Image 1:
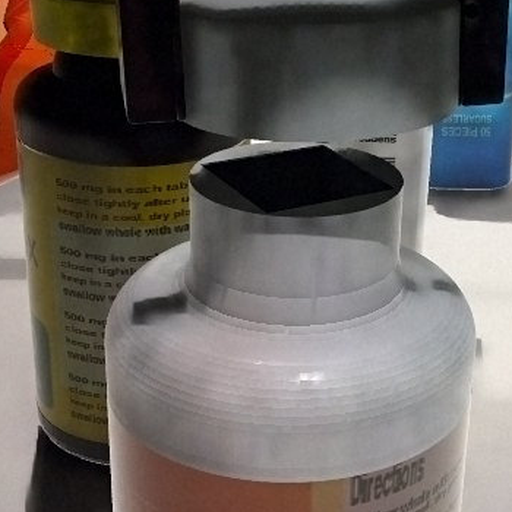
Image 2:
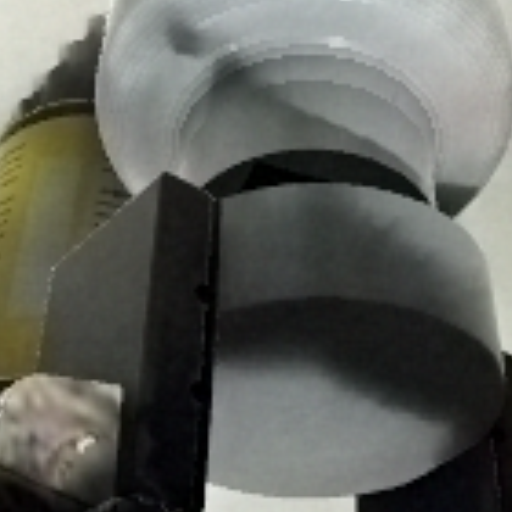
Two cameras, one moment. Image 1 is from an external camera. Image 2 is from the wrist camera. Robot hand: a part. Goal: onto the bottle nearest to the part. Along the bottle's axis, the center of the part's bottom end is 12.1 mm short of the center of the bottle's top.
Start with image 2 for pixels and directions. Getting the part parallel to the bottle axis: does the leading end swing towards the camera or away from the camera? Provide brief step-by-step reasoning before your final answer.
If it were straight, the part would be seen about 49° from end-on
It's seen about 53° from end-on
Its rear end leans 53 - 49 = 4° away from the camera, so its leading end points towards the camera
Final answer: away
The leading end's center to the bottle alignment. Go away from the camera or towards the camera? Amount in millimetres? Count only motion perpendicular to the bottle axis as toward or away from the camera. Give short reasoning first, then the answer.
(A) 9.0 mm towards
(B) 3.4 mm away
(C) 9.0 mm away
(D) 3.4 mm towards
Image 2: leading end at (312, 301), bottle at (308, 244)
Image 1: leading end at (317, 101), bottle at (297, 176)
Let g be the gap along the axis, d the offset away from image 2's camera, and s the offset to the right in image 2
s ≈ 0.3 mm
In image 2 it looks 6.4 mm out along the axis: 0.73 g + 0.69 d = 6.4
In image 1 it looks 2.5 mm across the axis (right is positive): -0.79 d - 0.61 s = 2.5
Solving: g = 12.0 mm, d = -3.4 mm
Final answer: B
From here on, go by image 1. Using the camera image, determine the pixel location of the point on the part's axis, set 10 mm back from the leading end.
(315, 29)
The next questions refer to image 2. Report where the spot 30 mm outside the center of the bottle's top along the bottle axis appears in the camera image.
(310, 452)
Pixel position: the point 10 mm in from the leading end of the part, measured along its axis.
(313, 376)
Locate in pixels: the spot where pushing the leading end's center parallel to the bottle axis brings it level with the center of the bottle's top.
(311, 223)
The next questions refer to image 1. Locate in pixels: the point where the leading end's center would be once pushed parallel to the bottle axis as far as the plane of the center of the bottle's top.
(315, 182)
